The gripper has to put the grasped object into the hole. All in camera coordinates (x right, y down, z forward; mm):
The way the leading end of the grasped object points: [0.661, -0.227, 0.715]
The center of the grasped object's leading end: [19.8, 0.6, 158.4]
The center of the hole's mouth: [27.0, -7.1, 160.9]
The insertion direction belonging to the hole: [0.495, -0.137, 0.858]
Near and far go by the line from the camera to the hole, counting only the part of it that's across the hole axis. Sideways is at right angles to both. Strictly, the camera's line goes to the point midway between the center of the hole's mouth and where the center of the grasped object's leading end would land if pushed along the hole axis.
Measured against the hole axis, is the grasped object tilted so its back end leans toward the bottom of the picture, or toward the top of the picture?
Down

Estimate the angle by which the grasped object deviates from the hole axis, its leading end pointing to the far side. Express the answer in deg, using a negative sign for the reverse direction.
-13

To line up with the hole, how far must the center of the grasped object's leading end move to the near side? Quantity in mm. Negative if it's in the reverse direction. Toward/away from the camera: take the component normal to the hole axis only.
6.7

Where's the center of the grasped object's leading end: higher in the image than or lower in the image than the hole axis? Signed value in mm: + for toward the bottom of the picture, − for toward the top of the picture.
5.2
